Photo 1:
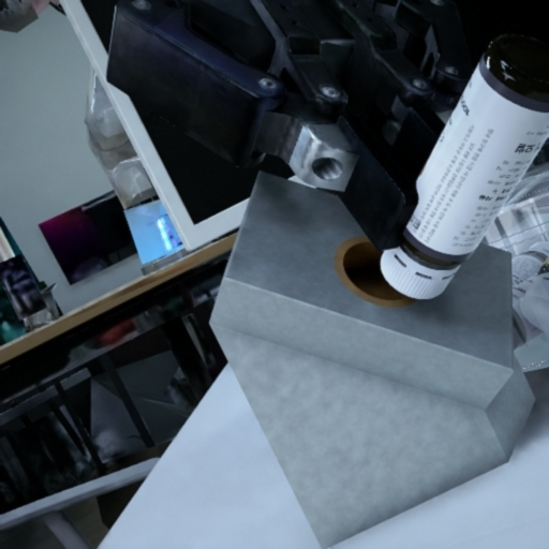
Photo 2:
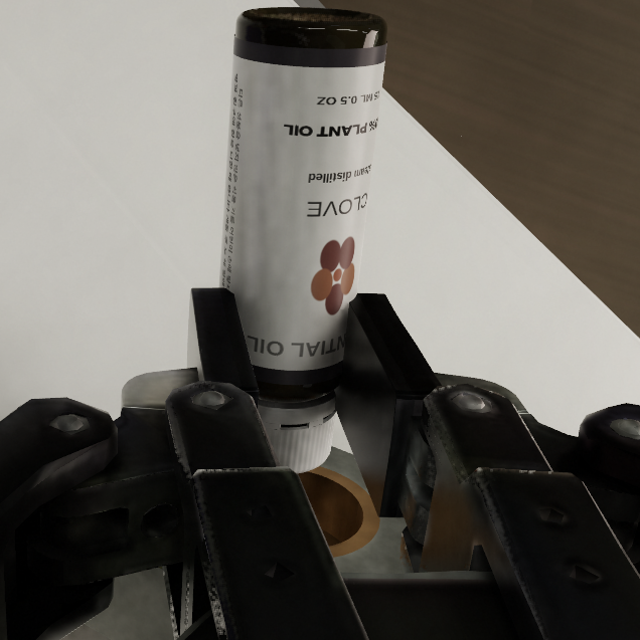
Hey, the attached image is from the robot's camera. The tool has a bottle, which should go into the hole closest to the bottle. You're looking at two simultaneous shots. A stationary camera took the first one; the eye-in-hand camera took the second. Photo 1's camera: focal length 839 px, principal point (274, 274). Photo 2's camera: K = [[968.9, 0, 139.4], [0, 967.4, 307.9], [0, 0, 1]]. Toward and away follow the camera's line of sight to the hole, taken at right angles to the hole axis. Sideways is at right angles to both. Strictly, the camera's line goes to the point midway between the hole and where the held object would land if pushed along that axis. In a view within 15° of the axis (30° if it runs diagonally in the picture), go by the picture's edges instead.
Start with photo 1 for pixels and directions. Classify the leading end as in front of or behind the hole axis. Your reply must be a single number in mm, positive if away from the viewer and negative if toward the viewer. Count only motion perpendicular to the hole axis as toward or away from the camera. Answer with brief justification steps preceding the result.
Photo 1: leading end at (412, 273), hole at (380, 270)
Photo 2: leading end at (273, 445), hole at (295, 506)
Let g be the gap along the axis, d the offset away from photo 1's camera, and s the offset to the right in photo 1
s ≈ 9.2 mm
In photo 1 it looks 3.3 mm out along the axis: 0.75 g + 0.67 d - 0.02 s = 3.3
In photo 2 it looks 10.4 mm out along the axis: 0.83 g - 0.44 d + 0.35 s = 10.4
Solving: g = 7.2 mm, d = -2.8 mm
Answer: -2.8
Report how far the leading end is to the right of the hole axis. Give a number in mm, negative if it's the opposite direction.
9.2
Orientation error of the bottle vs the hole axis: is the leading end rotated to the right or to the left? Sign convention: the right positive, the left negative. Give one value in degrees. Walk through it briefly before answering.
Leading end at (412, 273)
50 mm back along its center line: (484, 148)
If it were straight, that would be at (480, 147)
The difference has a component of 3.4 px to the right
At about 3.84 px/mm, that's 3.4 / 3.84 = 0.9 mm
Its back end leans asin(0.9 / 50) = 1° that way, so its leading end points to the left
Answer: -1
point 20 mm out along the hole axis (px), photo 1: (402, 225)
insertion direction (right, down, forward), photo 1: [-0.24, 0.66, 0.71]
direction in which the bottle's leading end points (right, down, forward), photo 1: [-0.26, 0.66, 0.70]
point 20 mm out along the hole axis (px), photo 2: (307, 410)
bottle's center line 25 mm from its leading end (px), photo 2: (283, 324)
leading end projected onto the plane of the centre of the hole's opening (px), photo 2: (269, 477)
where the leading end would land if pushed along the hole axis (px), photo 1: (403, 289)
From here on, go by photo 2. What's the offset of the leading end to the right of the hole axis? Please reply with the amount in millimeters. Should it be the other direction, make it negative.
-5.3
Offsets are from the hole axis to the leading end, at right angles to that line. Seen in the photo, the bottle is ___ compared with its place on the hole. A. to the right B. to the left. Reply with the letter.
B
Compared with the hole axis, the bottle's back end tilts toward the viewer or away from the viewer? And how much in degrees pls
0 deg
